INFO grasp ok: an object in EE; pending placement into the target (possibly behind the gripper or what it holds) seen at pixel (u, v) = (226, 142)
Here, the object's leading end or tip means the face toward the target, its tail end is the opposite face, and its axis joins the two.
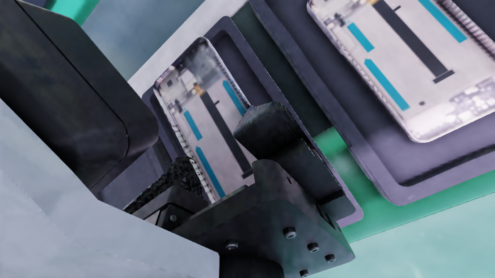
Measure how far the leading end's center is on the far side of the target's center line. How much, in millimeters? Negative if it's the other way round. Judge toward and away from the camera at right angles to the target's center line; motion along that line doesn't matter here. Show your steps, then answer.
Leading end at [219, 132], target at [226, 142]
Gap along the axis ≈ 35.2 mm
Pushed straight in, it lands at [235, 133]
Its miss has a component of 9.0 px closer to the camera
Scale that way ≈ 0.81 px/mm
Offset = 9.0 / 0.81 = 11.1 mm
Final answer: -11.1

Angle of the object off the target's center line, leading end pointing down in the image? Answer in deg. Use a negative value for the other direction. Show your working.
Leading end at [219, 132]
10 mm back along its center line: [214, 132]
If it were straight, that would be at [214, 132]
The difference has a component of 0.0 px down in the image
At about 1.16 px/mm, that's 0.0 / 1.16 = 0.0 mm
Its tail end leans asin(0.0 / 10) = 0° that way
Final answer: 0

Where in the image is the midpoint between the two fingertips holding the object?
[220, 137]

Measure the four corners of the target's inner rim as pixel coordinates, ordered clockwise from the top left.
[148, 98], [223, 25], [347, 211], [229, 261]

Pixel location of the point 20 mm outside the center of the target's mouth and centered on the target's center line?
[217, 143]
